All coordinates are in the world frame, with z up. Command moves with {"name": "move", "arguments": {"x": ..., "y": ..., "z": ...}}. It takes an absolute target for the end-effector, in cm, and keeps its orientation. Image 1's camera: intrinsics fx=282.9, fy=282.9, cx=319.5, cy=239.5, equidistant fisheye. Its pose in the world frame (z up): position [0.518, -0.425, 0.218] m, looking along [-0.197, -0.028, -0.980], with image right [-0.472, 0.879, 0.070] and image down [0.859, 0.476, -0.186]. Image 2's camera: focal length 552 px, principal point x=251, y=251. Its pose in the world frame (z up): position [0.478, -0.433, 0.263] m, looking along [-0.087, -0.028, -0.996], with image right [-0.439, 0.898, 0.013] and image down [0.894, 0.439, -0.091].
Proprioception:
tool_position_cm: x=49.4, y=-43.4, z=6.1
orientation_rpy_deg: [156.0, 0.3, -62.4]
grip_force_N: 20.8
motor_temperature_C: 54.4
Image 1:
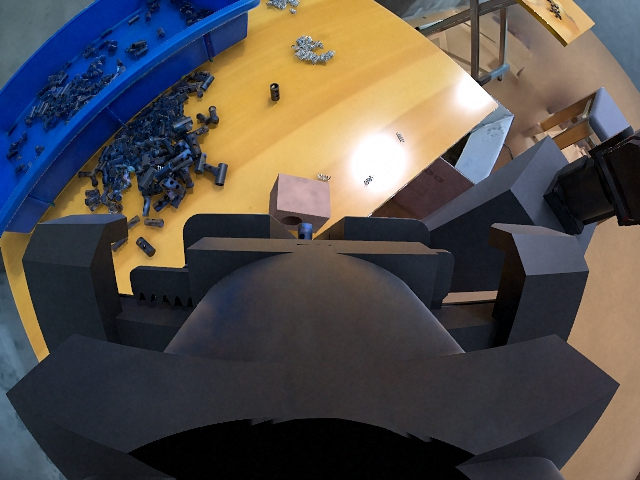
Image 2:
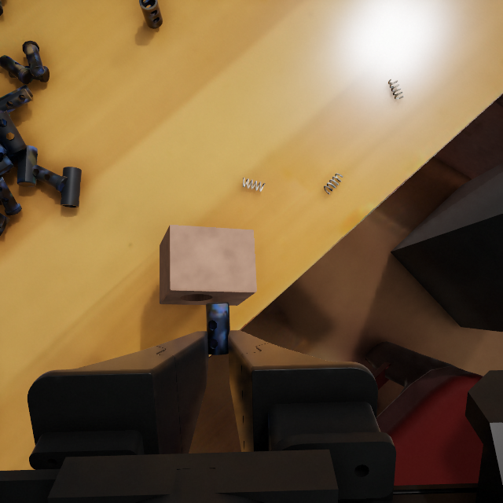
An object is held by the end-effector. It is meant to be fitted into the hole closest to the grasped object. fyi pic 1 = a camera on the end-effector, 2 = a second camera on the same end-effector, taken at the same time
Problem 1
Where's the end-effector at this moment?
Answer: x=49.4, y=-43.4, z=6.1
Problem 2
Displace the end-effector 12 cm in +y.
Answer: {"name": "move", "arguments": {"x": 49.4, "y": -31.4, "z": 6.1}}
